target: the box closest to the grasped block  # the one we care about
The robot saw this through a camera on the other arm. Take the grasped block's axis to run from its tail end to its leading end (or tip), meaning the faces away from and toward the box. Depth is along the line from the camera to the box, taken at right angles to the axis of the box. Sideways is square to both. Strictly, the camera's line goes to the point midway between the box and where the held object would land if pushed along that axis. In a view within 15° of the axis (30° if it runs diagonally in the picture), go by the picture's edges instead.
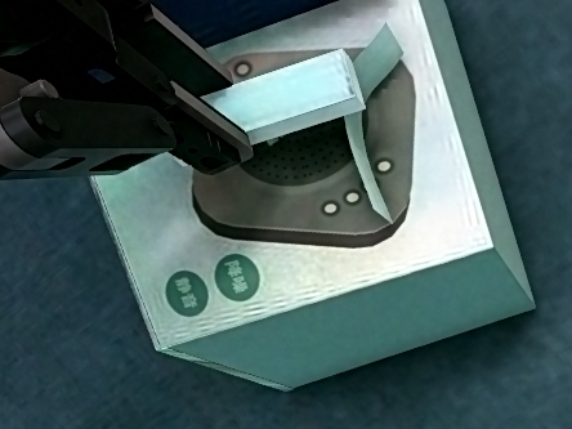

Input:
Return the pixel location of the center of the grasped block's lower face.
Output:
(266, 115)

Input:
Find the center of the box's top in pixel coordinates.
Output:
(277, 169)

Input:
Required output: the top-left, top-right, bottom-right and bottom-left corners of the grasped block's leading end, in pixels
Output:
(169, 122), (353, 61), (366, 108), (182, 168)

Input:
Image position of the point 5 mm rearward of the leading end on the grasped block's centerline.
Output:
(258, 107)

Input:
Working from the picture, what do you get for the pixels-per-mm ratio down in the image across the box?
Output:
2.4

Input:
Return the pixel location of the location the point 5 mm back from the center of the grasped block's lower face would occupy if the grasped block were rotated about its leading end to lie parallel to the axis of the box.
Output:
(259, 108)

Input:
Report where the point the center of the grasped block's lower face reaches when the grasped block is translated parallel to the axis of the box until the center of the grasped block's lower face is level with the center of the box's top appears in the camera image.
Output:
(291, 139)

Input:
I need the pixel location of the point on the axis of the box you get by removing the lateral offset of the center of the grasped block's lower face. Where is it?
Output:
(252, 148)

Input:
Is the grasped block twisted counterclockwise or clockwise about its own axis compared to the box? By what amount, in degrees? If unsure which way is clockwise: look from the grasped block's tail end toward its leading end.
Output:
clockwise, 1°

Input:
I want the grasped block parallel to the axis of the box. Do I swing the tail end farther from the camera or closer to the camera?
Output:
closer

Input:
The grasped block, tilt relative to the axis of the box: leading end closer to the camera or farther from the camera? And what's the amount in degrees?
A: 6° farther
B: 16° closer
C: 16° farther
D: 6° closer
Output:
D

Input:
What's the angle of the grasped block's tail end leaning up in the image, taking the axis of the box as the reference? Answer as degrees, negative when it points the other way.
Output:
2

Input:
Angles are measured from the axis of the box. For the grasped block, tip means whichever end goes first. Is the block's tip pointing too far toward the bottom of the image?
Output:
Yes

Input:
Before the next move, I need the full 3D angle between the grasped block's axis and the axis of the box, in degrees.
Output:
7°
